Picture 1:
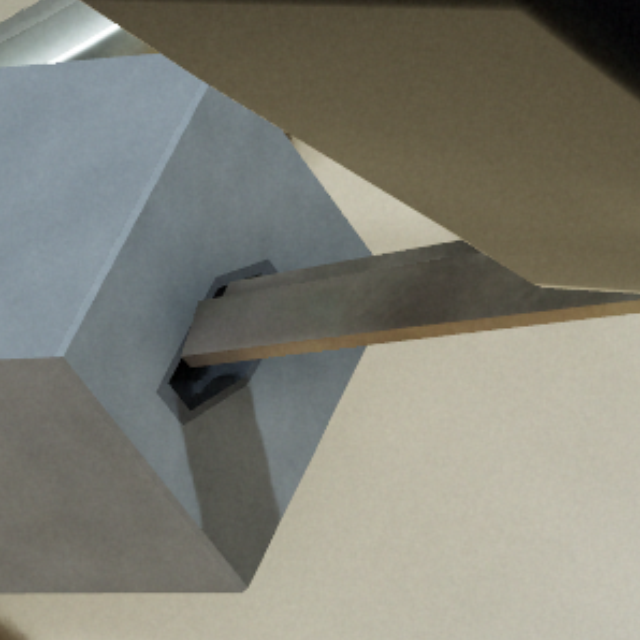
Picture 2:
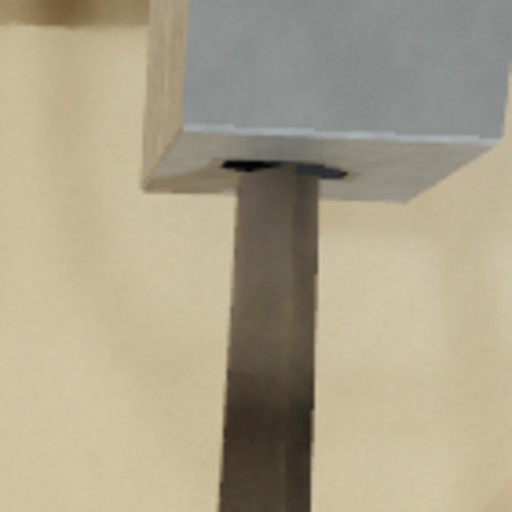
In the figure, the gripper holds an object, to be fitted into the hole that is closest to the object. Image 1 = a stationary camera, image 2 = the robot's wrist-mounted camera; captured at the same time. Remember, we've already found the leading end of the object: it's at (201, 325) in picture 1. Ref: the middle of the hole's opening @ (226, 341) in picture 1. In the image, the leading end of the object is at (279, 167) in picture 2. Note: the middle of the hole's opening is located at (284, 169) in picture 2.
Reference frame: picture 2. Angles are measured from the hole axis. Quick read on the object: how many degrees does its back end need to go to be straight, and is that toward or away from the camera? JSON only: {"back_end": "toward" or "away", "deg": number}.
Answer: {"back_end": "away", "deg": 5}
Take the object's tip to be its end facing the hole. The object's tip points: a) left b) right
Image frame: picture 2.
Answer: a
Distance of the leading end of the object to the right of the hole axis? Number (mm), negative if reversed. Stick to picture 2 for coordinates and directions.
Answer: -0.6
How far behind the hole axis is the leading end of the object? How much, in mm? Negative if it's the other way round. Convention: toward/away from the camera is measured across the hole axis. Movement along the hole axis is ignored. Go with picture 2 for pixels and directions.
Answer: -3.9
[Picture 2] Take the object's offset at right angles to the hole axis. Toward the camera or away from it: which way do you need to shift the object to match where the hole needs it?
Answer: Away
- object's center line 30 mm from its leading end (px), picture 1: (488, 280)
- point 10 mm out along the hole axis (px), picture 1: (323, 337)
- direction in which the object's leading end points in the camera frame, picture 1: [-0.76, 0.15, 0.63]
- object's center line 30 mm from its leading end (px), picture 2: (268, 452)
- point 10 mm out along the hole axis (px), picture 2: (276, 266)
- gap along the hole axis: 0.5 mm
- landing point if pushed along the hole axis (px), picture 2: (279, 161)
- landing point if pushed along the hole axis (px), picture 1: (196, 326)
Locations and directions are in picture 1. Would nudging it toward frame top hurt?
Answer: Yes
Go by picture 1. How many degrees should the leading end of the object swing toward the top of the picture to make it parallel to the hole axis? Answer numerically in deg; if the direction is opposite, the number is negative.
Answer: 5
